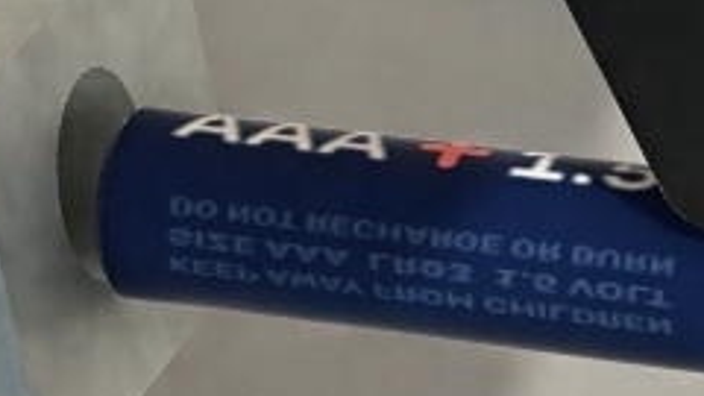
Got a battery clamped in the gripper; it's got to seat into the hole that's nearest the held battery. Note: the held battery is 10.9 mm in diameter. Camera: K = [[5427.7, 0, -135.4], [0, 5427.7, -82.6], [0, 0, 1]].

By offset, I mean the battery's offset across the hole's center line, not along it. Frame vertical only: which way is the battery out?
Toward the bottom
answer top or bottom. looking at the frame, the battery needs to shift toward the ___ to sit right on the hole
top
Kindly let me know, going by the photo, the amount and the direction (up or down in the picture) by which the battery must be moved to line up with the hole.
Up, 1.6 mm
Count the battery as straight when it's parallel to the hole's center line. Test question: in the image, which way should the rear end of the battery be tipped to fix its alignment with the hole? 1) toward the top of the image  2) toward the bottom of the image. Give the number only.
1
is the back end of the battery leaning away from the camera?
yes
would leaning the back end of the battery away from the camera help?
no
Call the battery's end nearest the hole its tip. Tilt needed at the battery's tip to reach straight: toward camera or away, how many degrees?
Away, 4°
